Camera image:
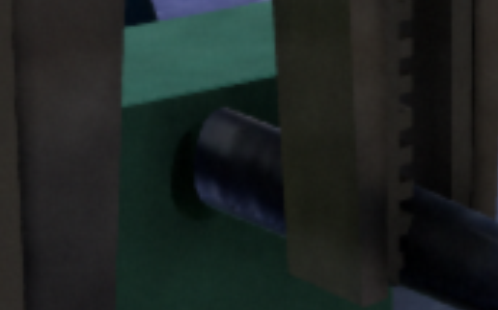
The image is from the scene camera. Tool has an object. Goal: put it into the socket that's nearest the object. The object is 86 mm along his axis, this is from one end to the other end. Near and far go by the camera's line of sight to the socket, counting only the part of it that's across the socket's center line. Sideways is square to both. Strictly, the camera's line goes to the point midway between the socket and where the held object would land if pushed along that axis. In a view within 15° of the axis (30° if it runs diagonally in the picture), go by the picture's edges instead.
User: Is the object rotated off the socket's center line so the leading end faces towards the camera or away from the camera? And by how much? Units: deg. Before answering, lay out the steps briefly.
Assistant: If it were straight, the object would be seen about 34° from end-on
It's seen about 43° from end-on
Its back end leans 43 - 34 = 9° away from the camera, so its leading end points towards the camera
Final answer: Towards, 9°
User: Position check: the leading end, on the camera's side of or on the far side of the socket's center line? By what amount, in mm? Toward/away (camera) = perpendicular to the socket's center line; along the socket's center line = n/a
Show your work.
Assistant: Leading end at (218,156), socket at (203,171)
Gap along the axis ≈ 7.8 mm
Pushed straight in, it lands at (188,136)
Its miss has a component of 32.7 px towards the camera
Scale that way ≈ 6.91 px/mm
Offset = 32.7 / 6.91 = 4.7 mm
Final answer: Camera's side, 4.7 mm
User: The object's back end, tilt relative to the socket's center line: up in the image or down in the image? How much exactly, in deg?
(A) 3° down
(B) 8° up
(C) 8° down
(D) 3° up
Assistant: B
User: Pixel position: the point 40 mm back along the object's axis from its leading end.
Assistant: (453,254)
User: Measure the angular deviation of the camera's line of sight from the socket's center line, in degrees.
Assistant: 34°
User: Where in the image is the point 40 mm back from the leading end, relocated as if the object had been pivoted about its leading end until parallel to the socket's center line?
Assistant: (394,274)
